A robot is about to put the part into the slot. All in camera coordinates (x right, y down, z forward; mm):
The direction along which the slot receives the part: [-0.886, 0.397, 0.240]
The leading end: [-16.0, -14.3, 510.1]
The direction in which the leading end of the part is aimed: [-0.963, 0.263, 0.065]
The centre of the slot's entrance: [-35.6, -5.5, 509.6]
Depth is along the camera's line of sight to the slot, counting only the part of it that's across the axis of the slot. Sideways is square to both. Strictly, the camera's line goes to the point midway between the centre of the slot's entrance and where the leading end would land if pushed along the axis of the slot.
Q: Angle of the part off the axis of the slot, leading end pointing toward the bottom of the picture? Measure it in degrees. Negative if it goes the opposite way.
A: -9
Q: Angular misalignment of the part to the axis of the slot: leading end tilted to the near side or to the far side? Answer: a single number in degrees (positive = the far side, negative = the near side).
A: -10
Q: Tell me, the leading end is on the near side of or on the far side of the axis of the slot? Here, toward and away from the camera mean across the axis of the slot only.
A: far side
